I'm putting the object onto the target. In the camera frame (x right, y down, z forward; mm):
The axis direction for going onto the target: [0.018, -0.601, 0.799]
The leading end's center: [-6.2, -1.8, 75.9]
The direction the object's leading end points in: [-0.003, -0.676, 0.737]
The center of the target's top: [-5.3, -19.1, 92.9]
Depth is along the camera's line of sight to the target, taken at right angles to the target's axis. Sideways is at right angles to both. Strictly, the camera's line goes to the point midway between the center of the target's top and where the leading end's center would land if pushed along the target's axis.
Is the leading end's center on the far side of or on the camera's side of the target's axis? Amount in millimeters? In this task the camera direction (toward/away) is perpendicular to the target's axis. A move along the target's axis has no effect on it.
4 mm to the far side
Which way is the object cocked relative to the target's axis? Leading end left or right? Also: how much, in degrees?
2° left
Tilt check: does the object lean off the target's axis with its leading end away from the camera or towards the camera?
Towards
